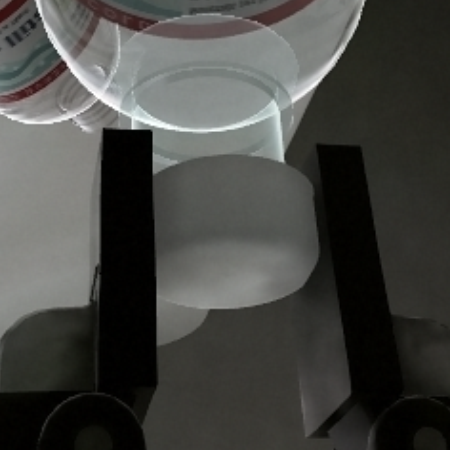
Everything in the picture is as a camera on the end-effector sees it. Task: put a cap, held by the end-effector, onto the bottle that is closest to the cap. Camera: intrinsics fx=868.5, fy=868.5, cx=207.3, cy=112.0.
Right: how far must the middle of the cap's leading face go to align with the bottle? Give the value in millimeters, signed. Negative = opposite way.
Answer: -2.2

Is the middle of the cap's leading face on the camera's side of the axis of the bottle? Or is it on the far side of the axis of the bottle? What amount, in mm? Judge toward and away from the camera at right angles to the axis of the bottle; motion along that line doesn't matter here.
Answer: 0.4 mm to the far side

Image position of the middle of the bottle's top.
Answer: (206, 123)

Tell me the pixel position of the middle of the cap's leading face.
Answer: (224, 205)

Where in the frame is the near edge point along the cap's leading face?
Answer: (222, 154)

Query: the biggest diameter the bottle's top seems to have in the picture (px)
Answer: 176

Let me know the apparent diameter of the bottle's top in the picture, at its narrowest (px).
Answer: 103

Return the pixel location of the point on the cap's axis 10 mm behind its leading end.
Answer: (228, 265)

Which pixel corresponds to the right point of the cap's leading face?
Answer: (315, 199)

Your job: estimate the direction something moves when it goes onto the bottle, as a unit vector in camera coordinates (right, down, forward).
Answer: [-0.04, -0.80, 0.59]

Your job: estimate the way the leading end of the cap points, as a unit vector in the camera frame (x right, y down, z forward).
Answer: [-0.05, -0.80, 0.59]

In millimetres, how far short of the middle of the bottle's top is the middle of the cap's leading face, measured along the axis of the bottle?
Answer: 15.2 mm

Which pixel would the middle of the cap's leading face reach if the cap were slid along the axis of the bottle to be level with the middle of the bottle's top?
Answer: (219, 123)

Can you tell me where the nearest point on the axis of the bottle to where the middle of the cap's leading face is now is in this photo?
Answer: (209, 204)
